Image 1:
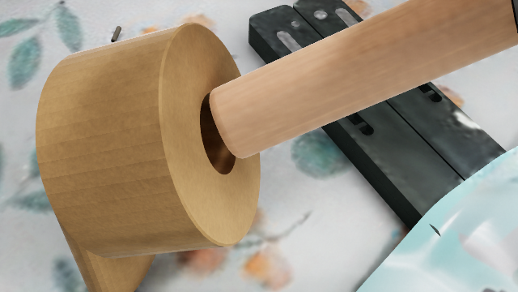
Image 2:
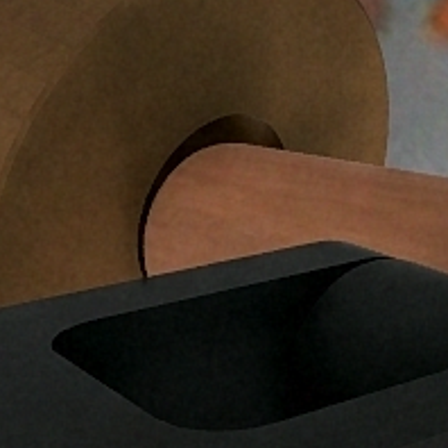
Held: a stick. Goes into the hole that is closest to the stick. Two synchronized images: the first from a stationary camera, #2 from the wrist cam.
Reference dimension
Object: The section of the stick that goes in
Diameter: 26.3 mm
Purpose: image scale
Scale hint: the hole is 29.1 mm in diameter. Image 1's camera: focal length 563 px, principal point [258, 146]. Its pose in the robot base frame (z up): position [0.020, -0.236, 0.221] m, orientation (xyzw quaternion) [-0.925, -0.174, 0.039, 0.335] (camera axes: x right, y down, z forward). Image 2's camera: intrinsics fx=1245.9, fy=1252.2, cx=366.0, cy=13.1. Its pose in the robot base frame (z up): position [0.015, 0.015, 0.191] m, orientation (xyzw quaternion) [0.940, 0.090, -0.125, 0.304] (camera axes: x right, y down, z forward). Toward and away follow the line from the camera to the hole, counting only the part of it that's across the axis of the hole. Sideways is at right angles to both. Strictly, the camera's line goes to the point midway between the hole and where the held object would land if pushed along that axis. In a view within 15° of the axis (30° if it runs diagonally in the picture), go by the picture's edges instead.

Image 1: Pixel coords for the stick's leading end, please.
[223, 126]
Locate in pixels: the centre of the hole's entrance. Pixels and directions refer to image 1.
[219, 133]
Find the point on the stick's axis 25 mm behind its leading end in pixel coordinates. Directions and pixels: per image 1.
[290, 97]
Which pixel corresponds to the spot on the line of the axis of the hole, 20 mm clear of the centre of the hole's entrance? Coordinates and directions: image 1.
[272, 123]
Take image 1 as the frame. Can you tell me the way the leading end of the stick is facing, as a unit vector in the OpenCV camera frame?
[-0.91, 0.38, 0.16]
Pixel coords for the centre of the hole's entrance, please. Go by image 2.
[216, 210]
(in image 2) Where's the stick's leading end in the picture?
[215, 232]
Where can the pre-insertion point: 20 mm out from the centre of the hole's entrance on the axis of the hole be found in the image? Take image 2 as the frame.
[316, 263]
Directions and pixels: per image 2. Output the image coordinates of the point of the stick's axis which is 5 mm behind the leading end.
[235, 238]
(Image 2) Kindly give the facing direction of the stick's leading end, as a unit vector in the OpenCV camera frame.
[-0.66, -0.02, 0.75]
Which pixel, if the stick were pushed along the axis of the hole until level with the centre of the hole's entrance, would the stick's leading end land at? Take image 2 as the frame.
[200, 224]
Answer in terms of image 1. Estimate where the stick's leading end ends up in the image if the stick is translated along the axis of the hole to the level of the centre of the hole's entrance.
[215, 127]
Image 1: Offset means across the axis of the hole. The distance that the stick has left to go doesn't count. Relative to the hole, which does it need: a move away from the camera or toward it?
away
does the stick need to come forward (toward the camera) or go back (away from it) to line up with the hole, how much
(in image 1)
back, 2.5 mm
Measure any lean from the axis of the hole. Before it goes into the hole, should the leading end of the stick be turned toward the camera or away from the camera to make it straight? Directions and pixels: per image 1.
away
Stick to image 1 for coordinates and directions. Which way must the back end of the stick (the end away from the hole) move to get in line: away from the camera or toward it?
Toward it
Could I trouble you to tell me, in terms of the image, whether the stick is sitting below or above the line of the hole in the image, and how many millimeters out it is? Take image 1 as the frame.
Above, 2.2 mm
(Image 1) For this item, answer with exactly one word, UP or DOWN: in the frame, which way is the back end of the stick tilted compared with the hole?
UP
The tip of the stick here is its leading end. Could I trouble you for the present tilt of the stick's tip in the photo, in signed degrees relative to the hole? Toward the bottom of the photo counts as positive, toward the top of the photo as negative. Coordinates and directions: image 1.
+13°
